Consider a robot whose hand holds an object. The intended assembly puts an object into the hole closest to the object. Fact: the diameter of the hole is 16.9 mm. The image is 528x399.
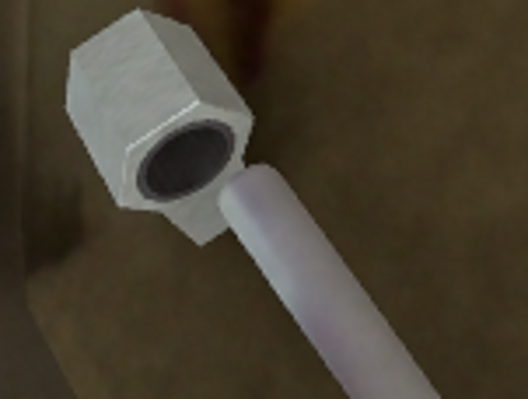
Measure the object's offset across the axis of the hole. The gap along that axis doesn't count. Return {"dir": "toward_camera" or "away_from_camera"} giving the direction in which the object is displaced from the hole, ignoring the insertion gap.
{"dir": "toward_camera"}
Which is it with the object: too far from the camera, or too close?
Too close to the camera, 4 mm.
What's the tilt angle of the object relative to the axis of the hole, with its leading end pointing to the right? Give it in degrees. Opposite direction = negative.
-1
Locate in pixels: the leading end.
x=244, y=184
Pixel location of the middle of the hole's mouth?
x=186, y=161
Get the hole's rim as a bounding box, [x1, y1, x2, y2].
[144, 127, 227, 194]
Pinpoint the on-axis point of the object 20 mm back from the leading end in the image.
x=301, y=265
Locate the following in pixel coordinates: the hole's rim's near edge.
x=170, y=138
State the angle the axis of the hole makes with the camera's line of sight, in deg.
53°
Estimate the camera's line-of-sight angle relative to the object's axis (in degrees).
56°
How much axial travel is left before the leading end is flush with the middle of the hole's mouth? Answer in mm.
15 mm
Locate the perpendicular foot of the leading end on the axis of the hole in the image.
x=220, y=215
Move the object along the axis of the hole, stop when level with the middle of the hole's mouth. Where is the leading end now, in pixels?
x=208, y=130
